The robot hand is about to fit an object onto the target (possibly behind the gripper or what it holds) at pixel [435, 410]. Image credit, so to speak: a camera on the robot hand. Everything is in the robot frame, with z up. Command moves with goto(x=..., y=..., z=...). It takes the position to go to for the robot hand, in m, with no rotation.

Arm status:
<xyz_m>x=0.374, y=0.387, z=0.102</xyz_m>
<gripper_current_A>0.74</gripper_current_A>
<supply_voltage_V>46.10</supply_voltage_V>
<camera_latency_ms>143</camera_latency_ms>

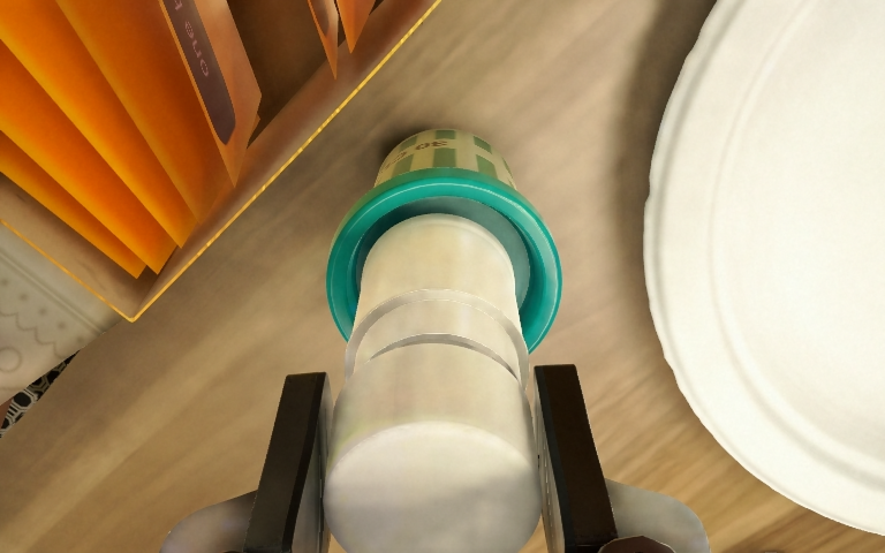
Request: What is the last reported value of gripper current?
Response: 0.74 A

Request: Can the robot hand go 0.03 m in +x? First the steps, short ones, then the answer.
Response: Now at x=0.374, y=0.387, z=0.102
Move by x=0.030, y=0.000, z=0.000
x: 0.374 + 0.030 = 0.404
y: 0.387 + 0.000 = 0.387
z: 0.102 + 0.000 = 0.102
=> goto(x=0.404, y=0.387, z=0.102)
